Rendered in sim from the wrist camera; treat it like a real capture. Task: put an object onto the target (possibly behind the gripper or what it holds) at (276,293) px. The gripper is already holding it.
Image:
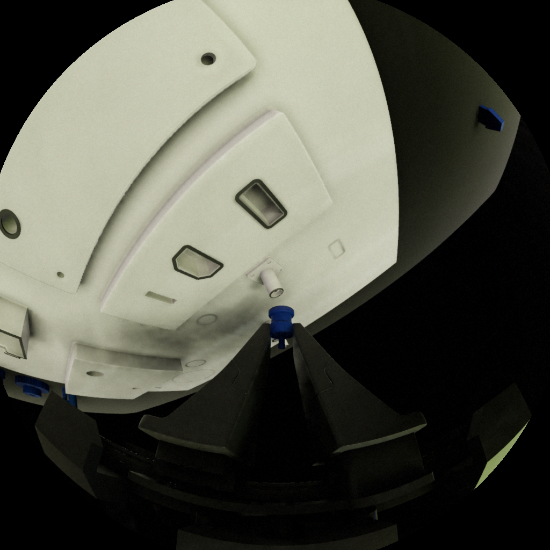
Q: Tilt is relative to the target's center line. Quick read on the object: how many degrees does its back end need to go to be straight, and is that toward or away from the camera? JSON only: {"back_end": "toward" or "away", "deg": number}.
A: {"back_end": "away", "deg": 5.5}
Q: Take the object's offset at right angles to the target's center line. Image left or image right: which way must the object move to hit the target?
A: Image right
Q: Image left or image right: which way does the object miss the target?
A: Image left
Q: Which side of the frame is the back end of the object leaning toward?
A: Left
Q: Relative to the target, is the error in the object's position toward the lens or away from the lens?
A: Away from the lens
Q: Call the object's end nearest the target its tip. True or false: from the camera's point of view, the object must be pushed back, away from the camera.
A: False
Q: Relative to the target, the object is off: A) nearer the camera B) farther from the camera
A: B
